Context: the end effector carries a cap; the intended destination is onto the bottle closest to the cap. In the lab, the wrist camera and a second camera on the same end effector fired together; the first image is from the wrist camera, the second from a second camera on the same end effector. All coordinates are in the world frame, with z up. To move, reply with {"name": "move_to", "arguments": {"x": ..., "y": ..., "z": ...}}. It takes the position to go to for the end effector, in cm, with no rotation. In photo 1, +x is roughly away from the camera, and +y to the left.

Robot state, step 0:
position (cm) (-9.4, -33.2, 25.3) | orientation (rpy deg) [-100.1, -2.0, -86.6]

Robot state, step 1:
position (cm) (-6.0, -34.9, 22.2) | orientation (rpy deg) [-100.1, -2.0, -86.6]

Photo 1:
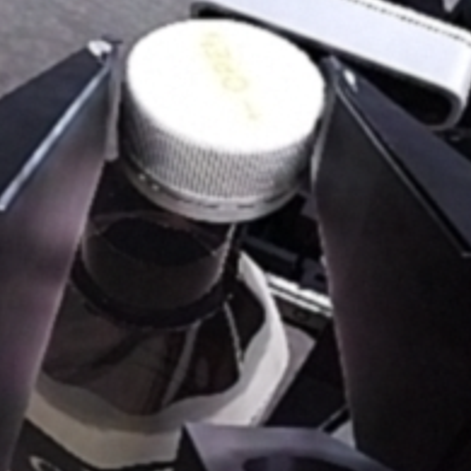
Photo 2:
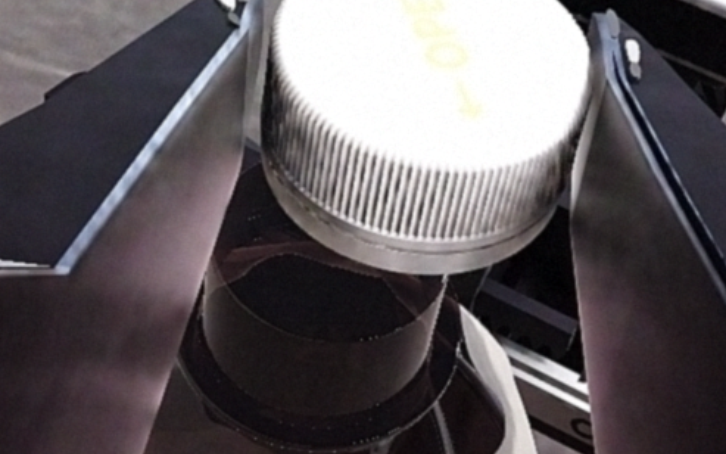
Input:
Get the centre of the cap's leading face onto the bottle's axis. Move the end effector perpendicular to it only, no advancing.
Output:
{"name": "move_to", "arguments": {"x": -6.5, "y": -34.3, "z": 22.2}}
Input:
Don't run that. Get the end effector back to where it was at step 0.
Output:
{"name": "move_to", "arguments": {"x": -9.4, "y": -33.2, "z": 25.3}}
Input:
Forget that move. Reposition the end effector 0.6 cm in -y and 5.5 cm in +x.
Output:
{"name": "move_to", "arguments": {"x": -0.5, "y": -35.5, "z": 22.2}}
